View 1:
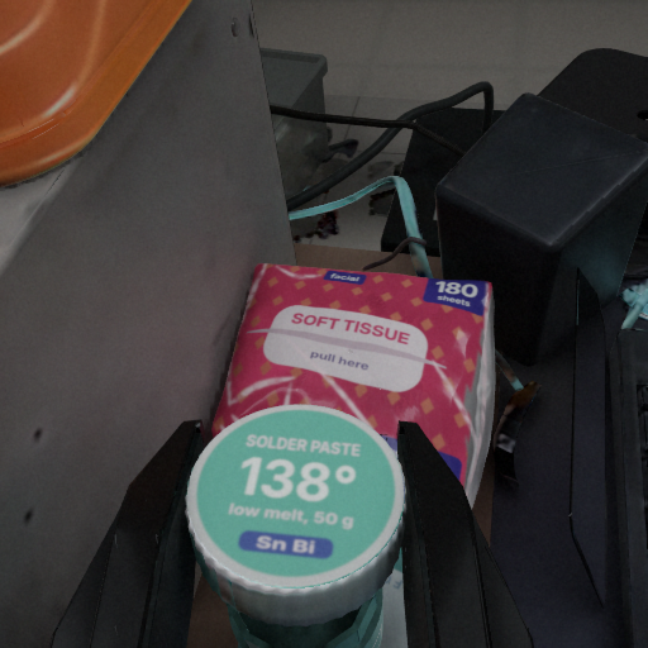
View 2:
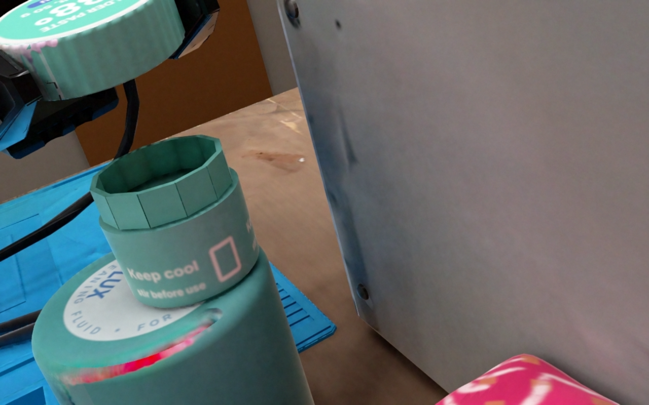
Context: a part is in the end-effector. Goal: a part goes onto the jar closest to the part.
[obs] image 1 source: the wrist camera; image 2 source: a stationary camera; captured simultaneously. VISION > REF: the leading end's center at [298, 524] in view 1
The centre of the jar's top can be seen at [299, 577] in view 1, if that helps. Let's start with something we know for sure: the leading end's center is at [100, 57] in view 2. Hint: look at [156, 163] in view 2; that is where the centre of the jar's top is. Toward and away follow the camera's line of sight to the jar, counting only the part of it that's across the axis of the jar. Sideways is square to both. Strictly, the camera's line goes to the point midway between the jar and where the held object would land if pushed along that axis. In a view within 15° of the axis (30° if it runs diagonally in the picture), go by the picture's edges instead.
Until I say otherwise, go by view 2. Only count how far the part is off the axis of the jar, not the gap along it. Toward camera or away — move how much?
0.6 mm away from the camera.
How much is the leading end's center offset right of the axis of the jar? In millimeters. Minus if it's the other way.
-3.0
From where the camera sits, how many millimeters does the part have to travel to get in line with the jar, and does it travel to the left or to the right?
3.0 mm, to the right
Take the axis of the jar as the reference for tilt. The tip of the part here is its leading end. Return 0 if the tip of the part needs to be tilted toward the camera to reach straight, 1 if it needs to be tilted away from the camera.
0
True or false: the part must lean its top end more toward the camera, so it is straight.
False
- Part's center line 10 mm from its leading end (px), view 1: [296, 492]
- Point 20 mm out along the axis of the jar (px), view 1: [287, 538]
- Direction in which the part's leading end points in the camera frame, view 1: [0.01, 0.75, 0.66]
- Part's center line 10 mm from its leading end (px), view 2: [81, 13]
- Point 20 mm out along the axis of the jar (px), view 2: [126, 83]
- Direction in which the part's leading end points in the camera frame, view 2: [0.20, 0.79, 0.58]
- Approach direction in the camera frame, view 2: [0.23, 0.87, 0.45]
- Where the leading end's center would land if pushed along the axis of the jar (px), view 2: [144, 168]
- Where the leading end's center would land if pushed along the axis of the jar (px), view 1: [314, 579]
